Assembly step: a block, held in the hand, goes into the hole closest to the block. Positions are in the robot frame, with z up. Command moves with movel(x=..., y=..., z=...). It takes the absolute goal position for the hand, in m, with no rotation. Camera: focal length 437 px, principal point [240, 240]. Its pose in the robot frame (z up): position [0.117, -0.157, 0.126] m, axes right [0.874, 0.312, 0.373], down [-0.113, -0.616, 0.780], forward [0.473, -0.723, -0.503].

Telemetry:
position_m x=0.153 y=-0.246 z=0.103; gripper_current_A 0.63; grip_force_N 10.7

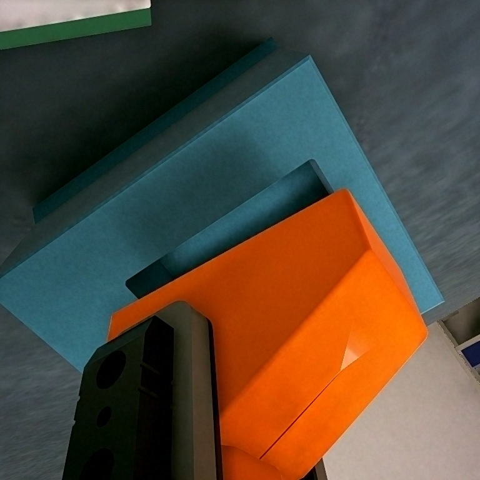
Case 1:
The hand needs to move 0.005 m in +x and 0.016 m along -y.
movel(x=0.158, y=-0.262, z=0.103)

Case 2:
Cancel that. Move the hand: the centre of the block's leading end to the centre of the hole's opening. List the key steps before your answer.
Now at x=0.153 y=-0.246 z=0.103
Move by x=0.011 y=-0.015 z=-0.018
x: 0.153 + 0.011 = 0.164
y: -0.246 - 0.015 = -0.261
z: 0.103 - 0.018 = 0.085
So: movel(x=0.164, y=-0.261, z=0.085)
